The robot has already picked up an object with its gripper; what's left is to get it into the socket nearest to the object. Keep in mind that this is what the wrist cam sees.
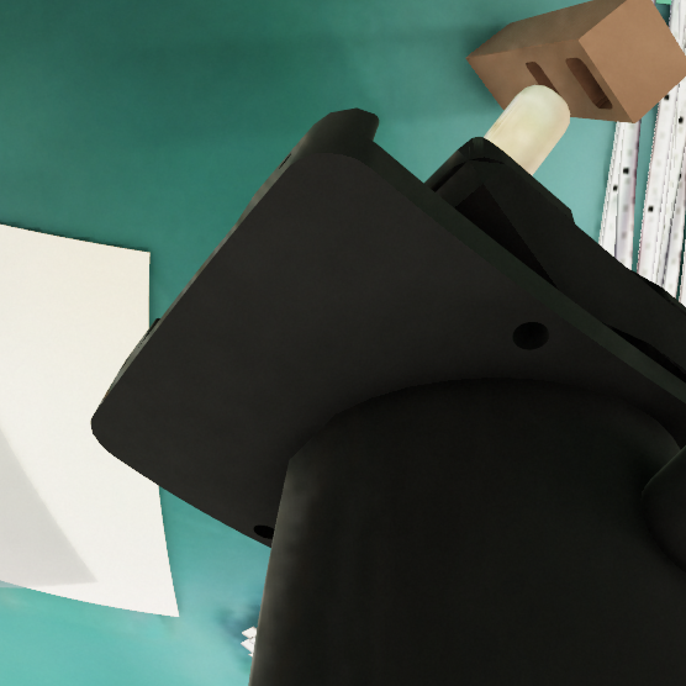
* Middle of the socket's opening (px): (588, 83)
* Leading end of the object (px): (555, 95)
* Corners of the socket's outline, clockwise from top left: (562, 58), (580, 57), (615, 109), (596, 108)

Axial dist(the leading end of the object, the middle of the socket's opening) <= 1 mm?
No
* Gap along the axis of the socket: 11.4 mm
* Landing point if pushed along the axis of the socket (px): (583, 70)
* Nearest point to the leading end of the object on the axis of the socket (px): (560, 107)
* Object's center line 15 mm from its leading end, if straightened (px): (515, 128)

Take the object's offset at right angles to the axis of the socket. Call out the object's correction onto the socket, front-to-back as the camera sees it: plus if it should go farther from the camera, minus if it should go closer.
+3.7 mm

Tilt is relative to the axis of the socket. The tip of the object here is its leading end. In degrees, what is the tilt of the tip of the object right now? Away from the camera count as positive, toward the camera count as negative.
-3.2°

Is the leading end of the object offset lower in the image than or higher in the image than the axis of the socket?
Higher

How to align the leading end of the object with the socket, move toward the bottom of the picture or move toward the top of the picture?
Down

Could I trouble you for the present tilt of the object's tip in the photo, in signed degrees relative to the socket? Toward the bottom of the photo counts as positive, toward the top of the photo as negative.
-11.2°

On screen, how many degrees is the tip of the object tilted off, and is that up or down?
11.2°, up

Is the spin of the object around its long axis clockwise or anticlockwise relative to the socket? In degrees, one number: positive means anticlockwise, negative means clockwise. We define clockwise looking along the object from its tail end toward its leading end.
13.0
